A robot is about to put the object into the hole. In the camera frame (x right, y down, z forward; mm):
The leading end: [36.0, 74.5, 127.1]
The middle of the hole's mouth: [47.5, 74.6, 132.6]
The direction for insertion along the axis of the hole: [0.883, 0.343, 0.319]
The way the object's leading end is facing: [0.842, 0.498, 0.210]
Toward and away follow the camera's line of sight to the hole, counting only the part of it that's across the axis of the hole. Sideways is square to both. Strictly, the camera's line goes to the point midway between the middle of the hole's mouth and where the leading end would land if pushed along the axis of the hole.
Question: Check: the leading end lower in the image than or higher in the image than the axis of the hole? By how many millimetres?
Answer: lower, 4 mm
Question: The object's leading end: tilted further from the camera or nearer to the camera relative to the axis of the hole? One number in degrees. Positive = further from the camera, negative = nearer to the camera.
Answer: -1
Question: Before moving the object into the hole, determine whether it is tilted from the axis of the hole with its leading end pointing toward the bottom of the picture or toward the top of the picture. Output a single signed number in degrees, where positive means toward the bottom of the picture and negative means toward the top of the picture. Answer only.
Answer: +11
